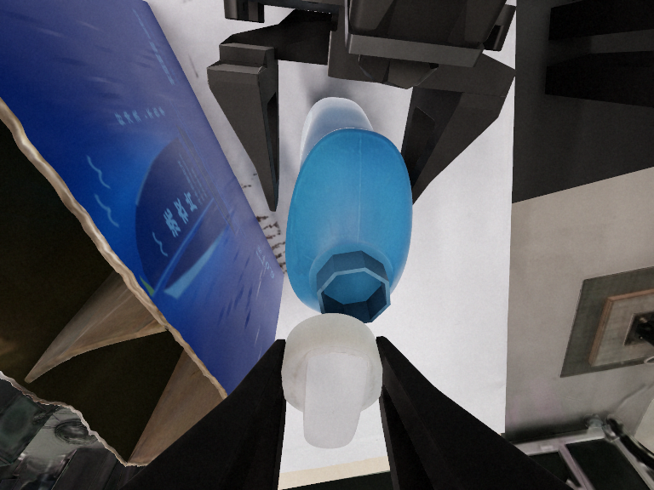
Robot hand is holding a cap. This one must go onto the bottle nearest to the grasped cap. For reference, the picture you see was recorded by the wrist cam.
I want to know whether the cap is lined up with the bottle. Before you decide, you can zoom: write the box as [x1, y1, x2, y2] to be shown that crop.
[200, 210, 480, 490]
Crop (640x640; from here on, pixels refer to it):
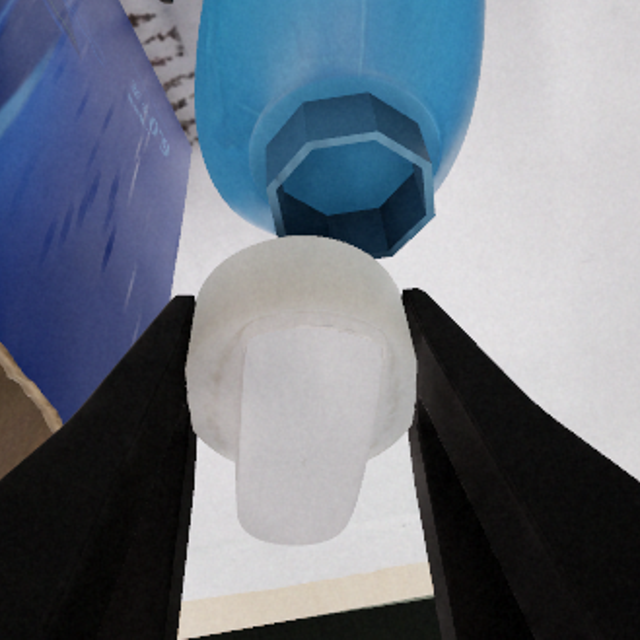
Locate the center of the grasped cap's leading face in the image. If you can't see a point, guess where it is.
[298, 318]
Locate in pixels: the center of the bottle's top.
[352, 202]
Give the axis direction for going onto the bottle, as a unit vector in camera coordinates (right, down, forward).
[-0.03, -0.50, 0.86]
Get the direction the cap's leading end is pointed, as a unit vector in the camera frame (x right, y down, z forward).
[-0.02, -0.44, 0.90]
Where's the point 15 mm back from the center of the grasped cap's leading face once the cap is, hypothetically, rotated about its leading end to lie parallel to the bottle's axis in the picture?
[303, 409]
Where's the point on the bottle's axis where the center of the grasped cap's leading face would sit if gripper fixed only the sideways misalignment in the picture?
[359, 244]
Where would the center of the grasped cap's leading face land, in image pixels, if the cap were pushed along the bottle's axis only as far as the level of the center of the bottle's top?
[296, 274]
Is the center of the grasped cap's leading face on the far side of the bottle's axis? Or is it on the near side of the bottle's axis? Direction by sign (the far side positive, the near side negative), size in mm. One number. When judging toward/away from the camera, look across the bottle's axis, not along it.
13.8
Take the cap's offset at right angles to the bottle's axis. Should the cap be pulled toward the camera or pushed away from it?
pulled
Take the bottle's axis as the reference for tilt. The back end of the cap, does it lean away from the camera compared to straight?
No
